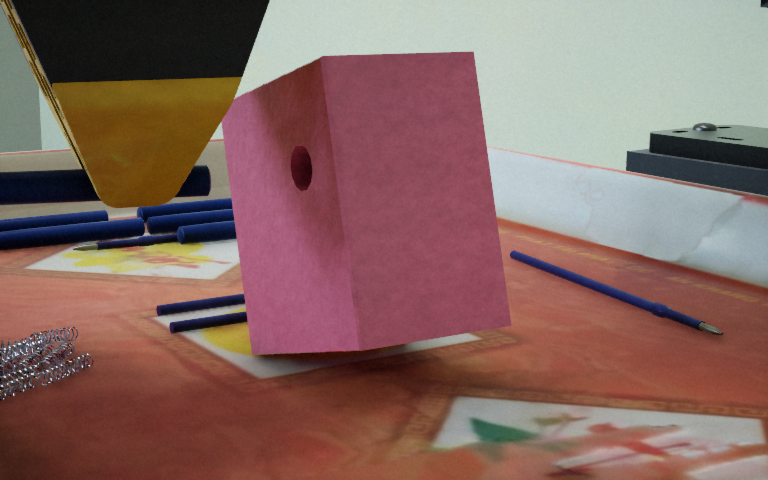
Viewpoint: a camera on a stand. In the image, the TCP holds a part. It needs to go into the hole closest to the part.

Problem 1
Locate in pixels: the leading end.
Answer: (208, 180)
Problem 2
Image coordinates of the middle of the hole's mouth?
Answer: (301, 167)
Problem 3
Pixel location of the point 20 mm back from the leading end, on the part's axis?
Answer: (116, 184)
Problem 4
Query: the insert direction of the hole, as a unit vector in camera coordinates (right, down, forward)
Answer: [0.85, -0.10, 0.51]
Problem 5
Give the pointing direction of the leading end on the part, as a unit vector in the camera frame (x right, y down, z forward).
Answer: [0.94, -0.06, 0.33]
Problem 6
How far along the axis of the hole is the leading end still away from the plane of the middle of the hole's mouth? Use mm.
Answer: 21.5 mm
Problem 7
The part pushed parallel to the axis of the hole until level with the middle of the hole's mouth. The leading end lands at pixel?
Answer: (296, 173)
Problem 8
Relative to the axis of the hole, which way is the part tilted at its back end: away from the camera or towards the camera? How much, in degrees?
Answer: 12° away
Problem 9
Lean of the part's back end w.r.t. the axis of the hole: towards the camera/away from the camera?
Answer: Away
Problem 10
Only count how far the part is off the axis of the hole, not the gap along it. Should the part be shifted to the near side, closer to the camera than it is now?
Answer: Yes
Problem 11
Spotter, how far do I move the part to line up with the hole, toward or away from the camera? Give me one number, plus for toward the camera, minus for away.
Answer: +2.8 mm
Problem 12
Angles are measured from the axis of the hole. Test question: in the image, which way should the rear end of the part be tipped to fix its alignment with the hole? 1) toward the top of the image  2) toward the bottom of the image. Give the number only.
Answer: 2
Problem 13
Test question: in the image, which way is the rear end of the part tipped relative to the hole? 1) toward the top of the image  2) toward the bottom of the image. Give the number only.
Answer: 1
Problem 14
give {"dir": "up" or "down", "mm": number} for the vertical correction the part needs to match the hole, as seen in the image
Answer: {"dir": "up", "mm": 1.1}
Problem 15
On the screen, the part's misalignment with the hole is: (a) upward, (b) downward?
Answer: (b) downward
